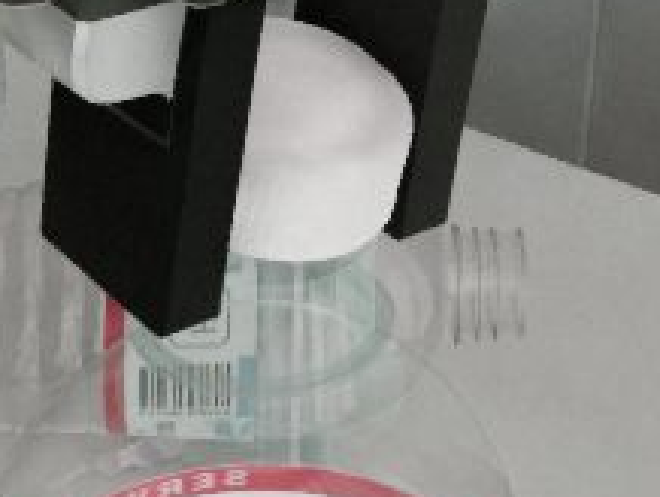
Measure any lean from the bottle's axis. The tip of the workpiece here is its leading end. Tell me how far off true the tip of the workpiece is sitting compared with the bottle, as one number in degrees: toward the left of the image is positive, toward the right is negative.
11°
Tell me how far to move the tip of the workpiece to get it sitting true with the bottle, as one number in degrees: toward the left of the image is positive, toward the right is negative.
-11°
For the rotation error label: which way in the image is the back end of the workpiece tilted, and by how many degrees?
Right, 11°
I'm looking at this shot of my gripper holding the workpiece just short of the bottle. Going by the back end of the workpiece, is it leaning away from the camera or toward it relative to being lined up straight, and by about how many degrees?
Toward the camera, 8°
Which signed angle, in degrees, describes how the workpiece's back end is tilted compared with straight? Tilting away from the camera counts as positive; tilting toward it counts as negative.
-8°
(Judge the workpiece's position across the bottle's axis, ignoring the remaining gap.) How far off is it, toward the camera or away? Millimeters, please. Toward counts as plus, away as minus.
-4.1 mm
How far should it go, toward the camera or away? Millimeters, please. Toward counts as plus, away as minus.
+4.1 mm
